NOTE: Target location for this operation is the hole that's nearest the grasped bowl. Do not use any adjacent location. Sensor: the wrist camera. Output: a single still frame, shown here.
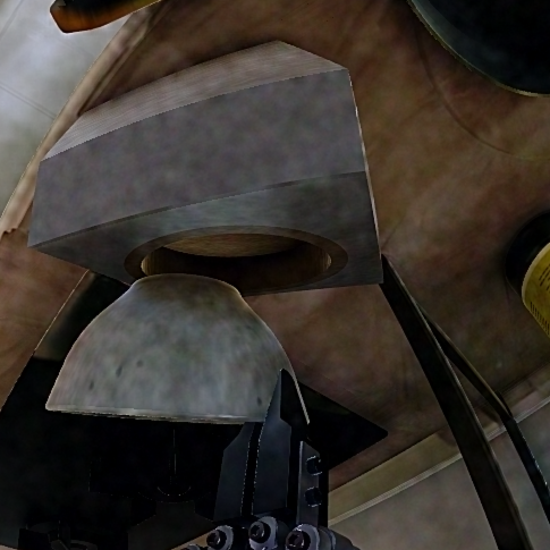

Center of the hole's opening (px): (236,267)
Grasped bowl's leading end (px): (185,293)
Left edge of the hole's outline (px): (142,270)
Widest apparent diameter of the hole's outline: 189 px
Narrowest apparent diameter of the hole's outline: 57 px
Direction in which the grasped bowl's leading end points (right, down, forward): [0.03, -0.98, 0.17]
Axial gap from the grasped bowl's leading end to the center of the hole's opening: 1.21 cm
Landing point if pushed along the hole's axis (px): (185,267)
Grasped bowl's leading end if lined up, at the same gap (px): (236,293)

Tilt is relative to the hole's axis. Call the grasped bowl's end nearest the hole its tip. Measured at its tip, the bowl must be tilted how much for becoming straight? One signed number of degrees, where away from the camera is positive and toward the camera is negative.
-5°

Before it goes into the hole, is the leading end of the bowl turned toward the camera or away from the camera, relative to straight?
away

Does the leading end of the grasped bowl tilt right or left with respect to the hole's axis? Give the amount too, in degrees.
Right, 5°

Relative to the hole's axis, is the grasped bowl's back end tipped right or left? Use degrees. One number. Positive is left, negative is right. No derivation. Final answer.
5
